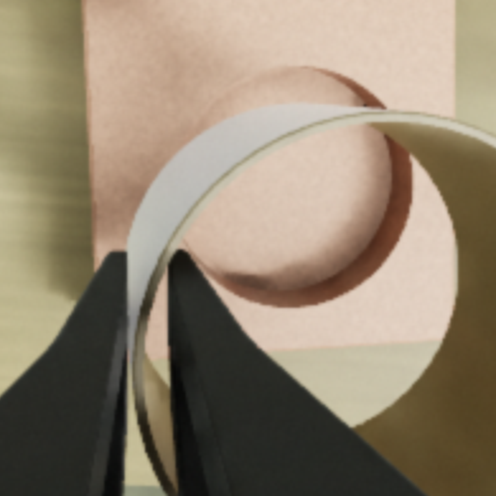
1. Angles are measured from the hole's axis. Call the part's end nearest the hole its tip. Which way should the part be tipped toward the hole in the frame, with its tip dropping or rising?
rising
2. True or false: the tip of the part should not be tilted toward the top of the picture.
False
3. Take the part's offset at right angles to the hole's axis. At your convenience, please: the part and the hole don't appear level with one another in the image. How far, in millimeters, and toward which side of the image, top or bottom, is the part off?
Toward the bottom, 8 mm
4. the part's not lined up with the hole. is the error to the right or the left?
to the left
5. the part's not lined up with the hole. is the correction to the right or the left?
to the right
